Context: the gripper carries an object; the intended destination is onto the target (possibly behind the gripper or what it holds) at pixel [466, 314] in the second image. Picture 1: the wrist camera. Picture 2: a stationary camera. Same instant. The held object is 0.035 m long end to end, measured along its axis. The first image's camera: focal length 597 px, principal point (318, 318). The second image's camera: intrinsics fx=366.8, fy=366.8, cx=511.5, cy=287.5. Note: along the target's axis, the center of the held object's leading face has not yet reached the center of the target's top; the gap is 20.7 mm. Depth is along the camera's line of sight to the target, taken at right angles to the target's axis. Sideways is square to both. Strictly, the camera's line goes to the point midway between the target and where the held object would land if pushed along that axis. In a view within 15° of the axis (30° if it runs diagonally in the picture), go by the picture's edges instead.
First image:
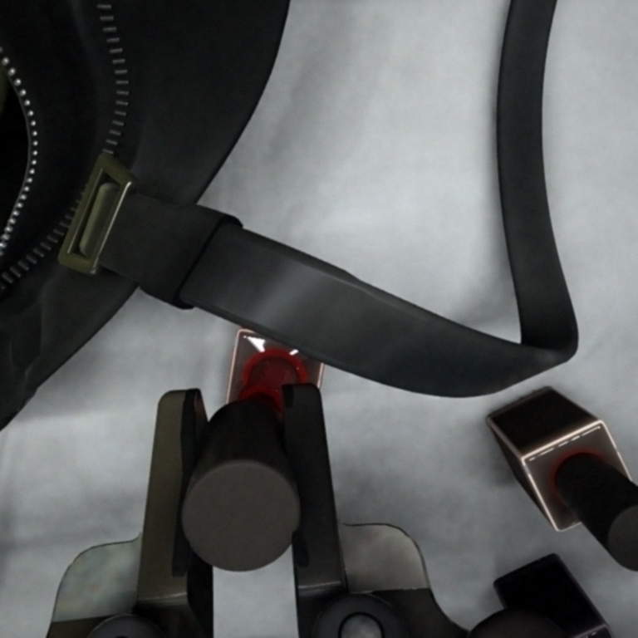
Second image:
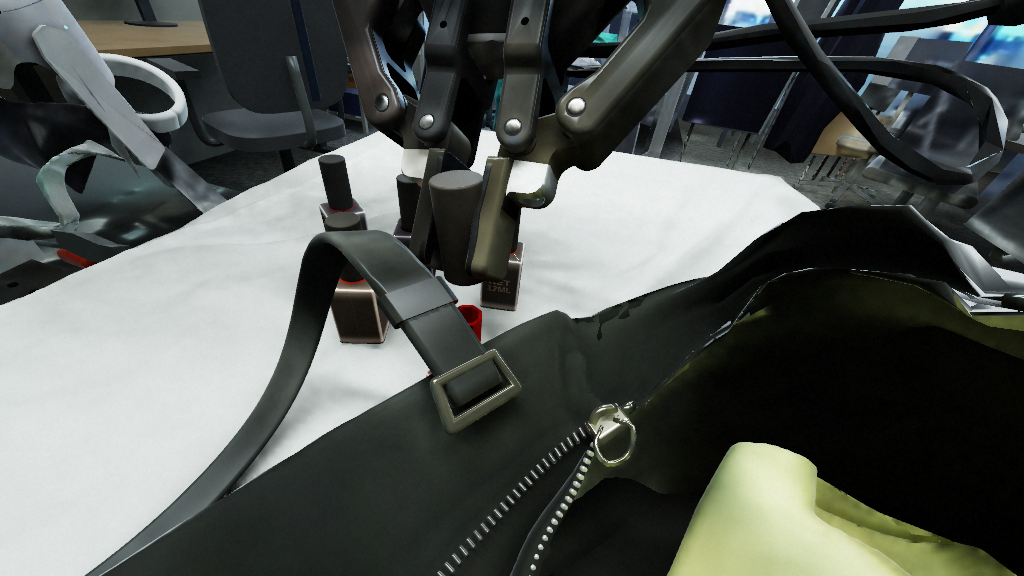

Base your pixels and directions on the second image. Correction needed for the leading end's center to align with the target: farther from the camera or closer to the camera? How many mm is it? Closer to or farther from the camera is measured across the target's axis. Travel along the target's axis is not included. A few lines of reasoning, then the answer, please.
The second image: leading end at (467, 273), target at (466, 314)
The first image: leading end at (246, 439), target at (260, 411)
Let g be the gap along the axis, d the offset away from the second image's camera, and s the offset to the right in the second image
s ≈ 0.0 mm
In the second image it looks 15.1 mm out along the axis: 0.73 g + 0.68 d = 15.1
In the first image it looks 0.0 mm across the axis (right is positive): 0.81 d - 0.59 s = 0.0
Solving: g = 20.7 mm, d = 0.0 mm
Final answer: 0.0 mm
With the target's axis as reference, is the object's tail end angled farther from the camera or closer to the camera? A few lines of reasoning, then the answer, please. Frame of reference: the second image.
Leading end at (467, 273)
30 mm back along its center line: (457, 193)
If it were straight, that would be at (468, 195)
The difference has a component of 2.5 px farther from the camera
At about 1.38 px/mm, that's 2.5 / 1.38 = 1.8 mm
Its tail end leans asin(1.8 / 30) = 3° that way, so its leading end points closer to the camera
Final answer: farther
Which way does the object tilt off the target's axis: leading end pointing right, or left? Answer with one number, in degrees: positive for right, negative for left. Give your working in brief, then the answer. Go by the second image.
Leading end at (467, 273)
30 mm back along its center line: (457, 193)
If it were straight, that would be at (468, 195)
The difference has a component of 11.1 px left
At about 3.23 px/mm, that's 11.1 / 3.23 = 3.4 mm
Its tail end leans asin(3.4 / 30) = 7° that way, so its leading end points right
Final answer: 7
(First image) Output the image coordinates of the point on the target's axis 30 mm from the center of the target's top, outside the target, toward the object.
(239, 456)
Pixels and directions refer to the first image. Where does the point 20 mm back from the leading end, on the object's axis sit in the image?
(244, 477)
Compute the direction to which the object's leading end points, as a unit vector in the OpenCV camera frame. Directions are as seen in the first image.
[-0.10, -0.12, 0.99]
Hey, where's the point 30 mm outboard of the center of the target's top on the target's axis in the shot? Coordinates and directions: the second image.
(467, 251)
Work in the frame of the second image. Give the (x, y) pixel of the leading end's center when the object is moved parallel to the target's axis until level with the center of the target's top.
(466, 314)
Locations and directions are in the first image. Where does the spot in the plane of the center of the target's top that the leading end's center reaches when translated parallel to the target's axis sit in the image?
(259, 411)
